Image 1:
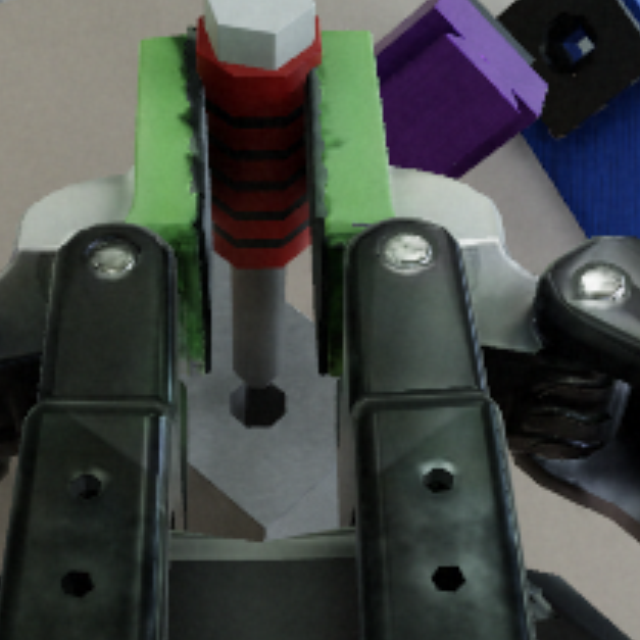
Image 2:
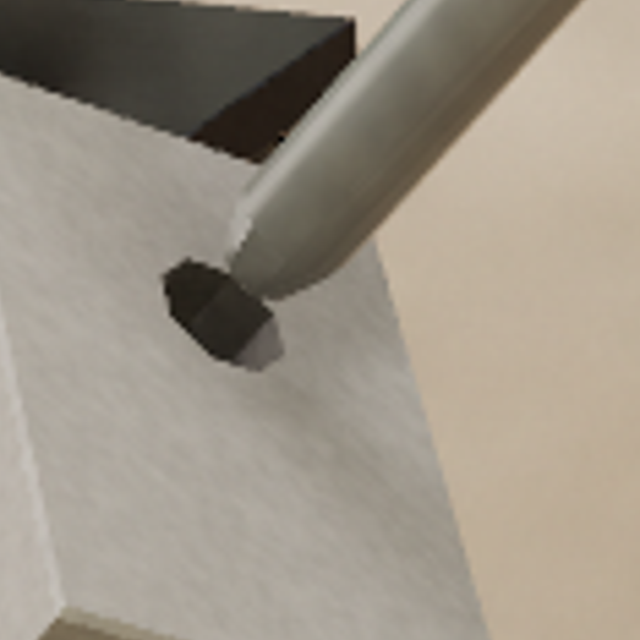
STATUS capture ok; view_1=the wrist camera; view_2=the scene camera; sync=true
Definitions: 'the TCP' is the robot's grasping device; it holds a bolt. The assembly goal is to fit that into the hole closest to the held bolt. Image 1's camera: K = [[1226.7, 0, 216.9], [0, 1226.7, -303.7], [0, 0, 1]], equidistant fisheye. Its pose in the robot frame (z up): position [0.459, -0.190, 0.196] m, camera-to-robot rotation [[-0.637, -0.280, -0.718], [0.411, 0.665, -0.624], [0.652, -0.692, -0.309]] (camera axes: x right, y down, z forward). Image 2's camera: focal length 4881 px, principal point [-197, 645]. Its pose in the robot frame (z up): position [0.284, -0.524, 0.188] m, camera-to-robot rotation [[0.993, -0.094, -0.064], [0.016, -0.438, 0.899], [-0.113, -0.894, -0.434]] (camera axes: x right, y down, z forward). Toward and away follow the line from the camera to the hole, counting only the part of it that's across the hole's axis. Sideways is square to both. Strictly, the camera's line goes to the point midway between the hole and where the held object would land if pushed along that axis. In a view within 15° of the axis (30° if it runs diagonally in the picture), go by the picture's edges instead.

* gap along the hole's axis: 5.4 mm
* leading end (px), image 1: [257, 377]
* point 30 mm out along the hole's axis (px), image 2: [487, 3]
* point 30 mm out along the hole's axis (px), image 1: [262, 312]
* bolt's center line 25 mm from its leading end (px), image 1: [258, 292]
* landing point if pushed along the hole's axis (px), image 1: [257, 392]
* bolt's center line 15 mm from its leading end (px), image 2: [384, 125]
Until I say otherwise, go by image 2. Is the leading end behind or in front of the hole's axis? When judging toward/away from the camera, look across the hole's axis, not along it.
in front
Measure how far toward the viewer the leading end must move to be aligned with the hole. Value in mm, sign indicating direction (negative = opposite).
-2.3
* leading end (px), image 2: [254, 273]
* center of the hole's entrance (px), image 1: [258, 403]
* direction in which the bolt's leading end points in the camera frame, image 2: [-0.49, 0.58, 0.65]
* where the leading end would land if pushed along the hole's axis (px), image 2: [208, 327]
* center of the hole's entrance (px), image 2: [222, 315]
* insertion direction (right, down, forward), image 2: [-0.50, 0.61, 0.62]
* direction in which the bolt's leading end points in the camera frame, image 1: [0.02, 0.89, 0.45]
